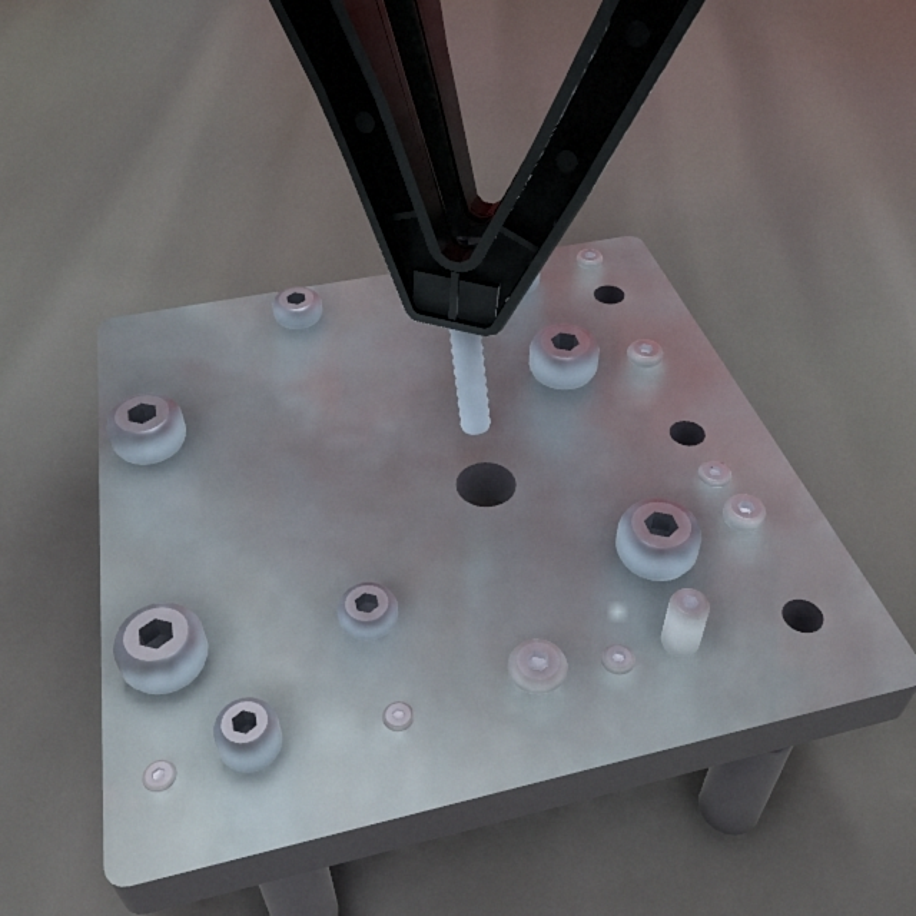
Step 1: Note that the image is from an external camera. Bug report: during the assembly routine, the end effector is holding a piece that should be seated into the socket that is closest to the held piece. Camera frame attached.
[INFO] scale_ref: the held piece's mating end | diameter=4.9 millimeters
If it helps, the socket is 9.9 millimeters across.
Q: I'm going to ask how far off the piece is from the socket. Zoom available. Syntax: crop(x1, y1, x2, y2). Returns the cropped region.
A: crop(300, 300, 600, 600)
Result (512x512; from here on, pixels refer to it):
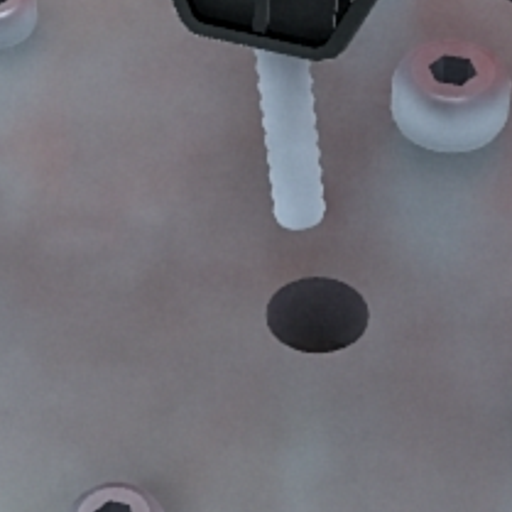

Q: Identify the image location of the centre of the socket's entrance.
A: (317, 314)

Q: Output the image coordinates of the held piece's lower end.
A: (300, 216)

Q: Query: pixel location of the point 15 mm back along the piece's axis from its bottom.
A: (284, 77)

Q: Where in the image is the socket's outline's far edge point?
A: (317, 276)

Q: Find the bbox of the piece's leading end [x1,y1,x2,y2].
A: [274, 202, 326, 231]

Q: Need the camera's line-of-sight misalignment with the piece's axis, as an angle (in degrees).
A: 57 deg

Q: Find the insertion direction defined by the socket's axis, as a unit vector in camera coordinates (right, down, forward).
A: [0.01, 0.69, 0.72]

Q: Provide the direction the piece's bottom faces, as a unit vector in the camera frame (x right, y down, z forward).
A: [0.10, 0.82, 0.57]

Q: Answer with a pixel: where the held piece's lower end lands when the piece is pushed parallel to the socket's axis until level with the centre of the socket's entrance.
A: (299, 278)

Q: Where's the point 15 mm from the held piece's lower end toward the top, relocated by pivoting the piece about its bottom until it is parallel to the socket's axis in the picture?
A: (301, 95)

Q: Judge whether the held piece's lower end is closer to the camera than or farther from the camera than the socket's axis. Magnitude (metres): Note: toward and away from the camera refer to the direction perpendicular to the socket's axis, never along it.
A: farther, 0.0048 m

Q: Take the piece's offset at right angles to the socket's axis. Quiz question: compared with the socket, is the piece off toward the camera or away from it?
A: Away from it

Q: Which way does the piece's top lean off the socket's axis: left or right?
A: left

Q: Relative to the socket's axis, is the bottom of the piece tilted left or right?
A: right

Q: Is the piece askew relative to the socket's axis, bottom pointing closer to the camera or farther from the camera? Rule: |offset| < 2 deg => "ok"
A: closer

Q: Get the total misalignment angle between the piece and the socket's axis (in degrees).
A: 13 deg
